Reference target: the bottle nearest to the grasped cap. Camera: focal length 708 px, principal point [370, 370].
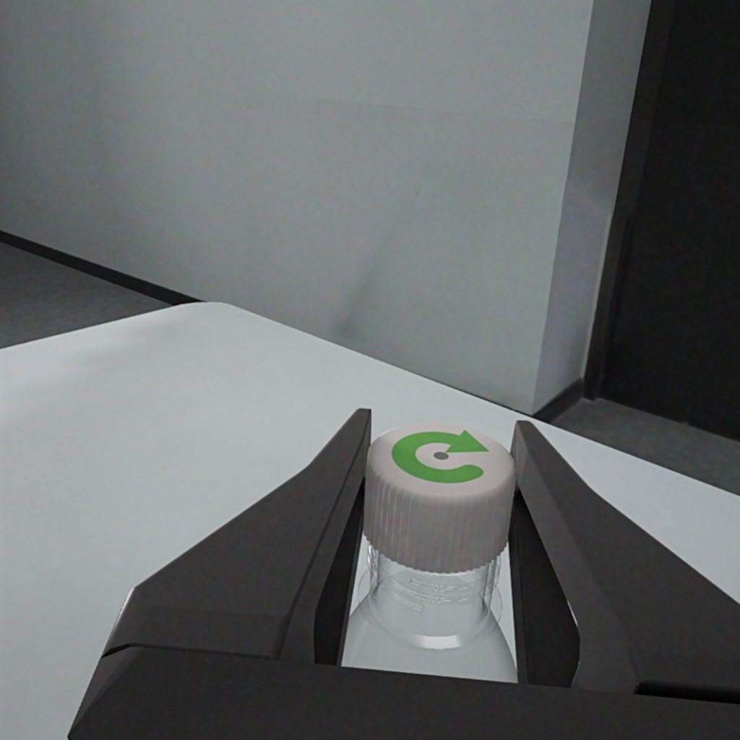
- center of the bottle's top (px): [435, 535]
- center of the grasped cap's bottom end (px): [434, 524]
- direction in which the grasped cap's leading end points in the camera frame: [-0.05, 0.91, 0.41]
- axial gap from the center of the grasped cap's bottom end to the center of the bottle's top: 3.8 mm
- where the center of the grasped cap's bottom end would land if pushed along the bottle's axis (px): [432, 538]
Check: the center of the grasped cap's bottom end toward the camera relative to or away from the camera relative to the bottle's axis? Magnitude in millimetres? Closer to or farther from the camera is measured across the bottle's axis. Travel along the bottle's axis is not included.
toward, 1.5 mm
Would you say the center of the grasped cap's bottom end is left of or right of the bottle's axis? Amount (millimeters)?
left, 0.5 mm
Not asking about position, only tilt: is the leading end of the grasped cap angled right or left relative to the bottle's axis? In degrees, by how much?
0°
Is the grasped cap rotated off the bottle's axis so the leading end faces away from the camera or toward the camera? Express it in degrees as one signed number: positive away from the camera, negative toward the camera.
0
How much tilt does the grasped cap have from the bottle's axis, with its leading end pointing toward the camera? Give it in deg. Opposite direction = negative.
0
